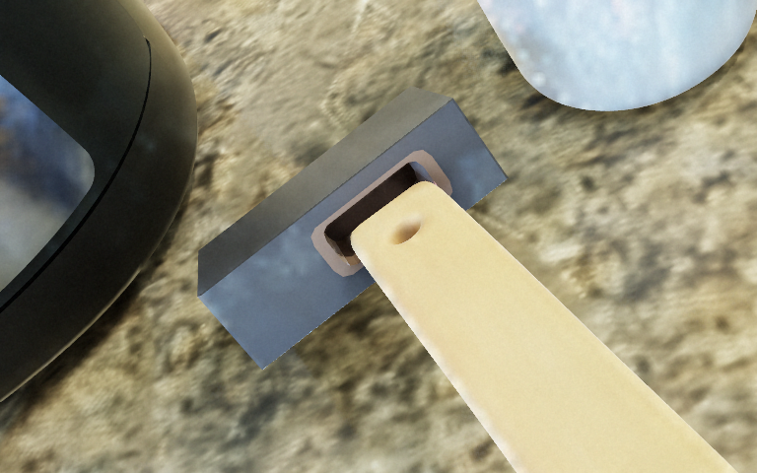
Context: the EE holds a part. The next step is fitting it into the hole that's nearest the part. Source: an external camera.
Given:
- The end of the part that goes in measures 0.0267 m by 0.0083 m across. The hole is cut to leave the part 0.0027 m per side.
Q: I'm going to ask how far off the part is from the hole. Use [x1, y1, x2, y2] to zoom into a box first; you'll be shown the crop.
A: [250, 80, 610, 440]
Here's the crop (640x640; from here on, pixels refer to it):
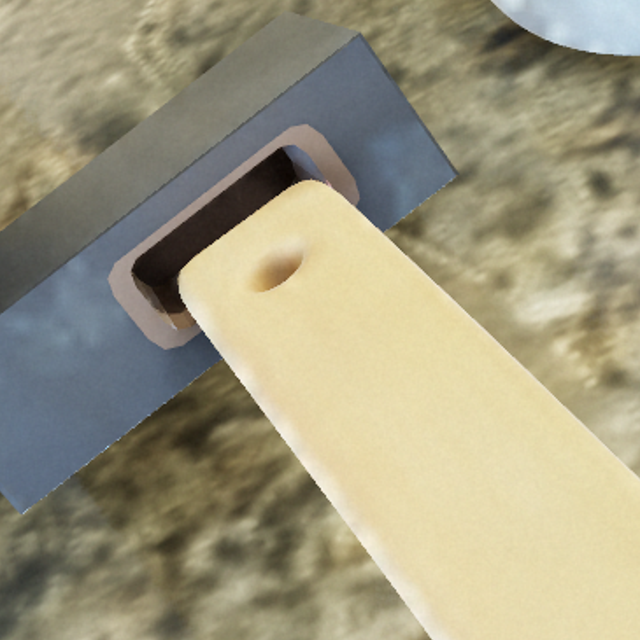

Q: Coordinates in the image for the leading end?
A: (251, 240)

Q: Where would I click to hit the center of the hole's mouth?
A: (235, 237)

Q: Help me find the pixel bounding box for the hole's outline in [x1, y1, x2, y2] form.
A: [122, 135, 346, 338]

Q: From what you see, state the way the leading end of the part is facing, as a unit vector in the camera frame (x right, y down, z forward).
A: [-0.28, -0.36, 0.89]

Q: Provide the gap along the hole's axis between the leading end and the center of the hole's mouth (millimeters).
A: 4.2

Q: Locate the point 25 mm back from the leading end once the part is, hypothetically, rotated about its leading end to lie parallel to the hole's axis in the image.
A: (292, 280)

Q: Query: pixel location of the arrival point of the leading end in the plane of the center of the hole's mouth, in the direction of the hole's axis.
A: (246, 234)

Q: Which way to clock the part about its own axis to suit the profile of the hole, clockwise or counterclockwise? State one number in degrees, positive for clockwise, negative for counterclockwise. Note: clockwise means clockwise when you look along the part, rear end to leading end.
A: -1.5

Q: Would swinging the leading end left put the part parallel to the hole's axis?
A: No

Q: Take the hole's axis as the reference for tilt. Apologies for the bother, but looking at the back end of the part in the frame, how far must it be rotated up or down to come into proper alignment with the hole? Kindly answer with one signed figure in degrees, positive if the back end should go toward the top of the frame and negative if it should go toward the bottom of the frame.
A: +7.8°

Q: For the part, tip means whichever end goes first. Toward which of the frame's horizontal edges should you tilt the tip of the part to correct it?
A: Toward the bottom edge

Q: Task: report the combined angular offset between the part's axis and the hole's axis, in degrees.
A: 9.4
